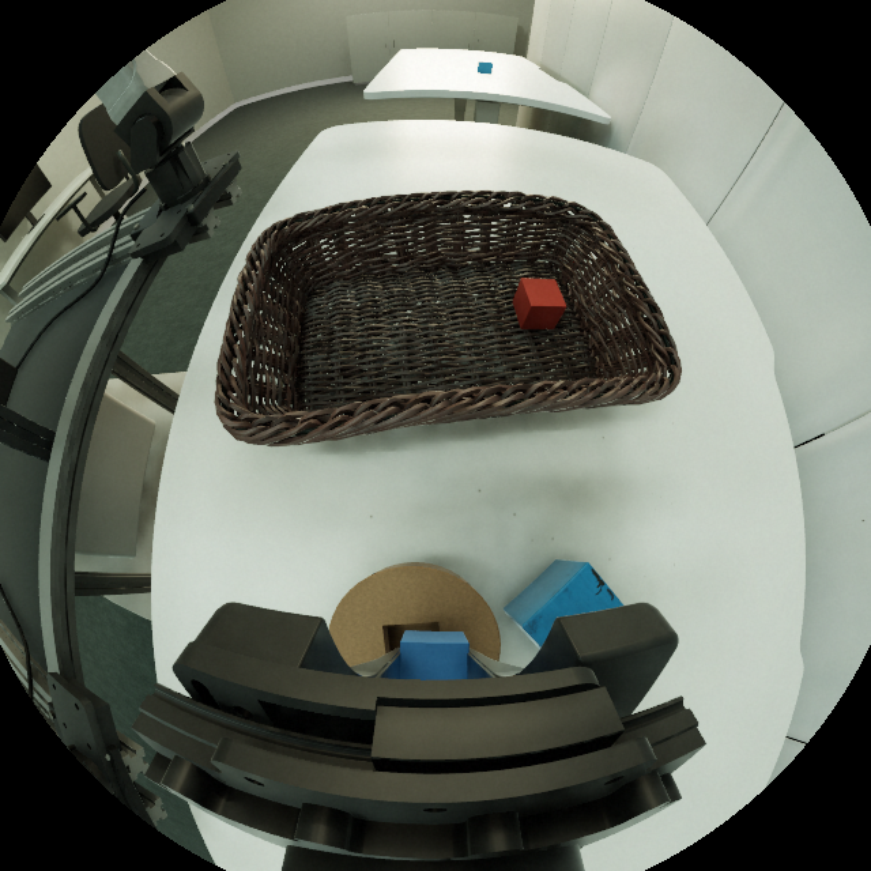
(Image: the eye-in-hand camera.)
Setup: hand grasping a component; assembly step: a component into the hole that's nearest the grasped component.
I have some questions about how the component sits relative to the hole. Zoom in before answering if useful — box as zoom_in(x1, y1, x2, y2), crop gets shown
zoom_in(340, 560, 510, 730)
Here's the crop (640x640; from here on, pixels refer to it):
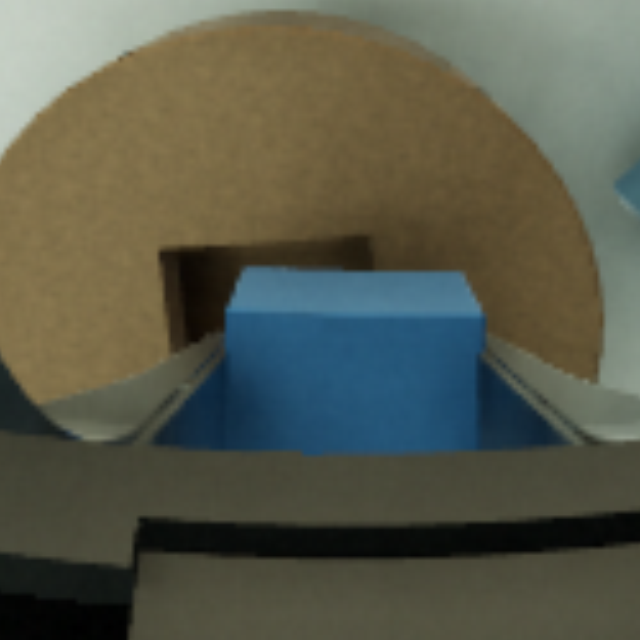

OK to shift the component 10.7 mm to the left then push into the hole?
Not yet. Tilt the component's tail end 4.8° away from the viewer, pivoting on its leading end. Twist it 6.8° anticlockwise, as seen from its tail end. Then make that move, and guide it straight in.
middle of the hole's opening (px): [274, 339]
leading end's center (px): [350, 370]
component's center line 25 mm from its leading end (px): [352, 423]
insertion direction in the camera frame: [-0.02, 0.31, 0.95]
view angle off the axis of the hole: 18.8°
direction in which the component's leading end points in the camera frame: [-0.02, 0.39, 0.92]
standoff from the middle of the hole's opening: 12.7 mm
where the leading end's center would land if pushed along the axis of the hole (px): [349, 342]
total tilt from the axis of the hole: 4.8°
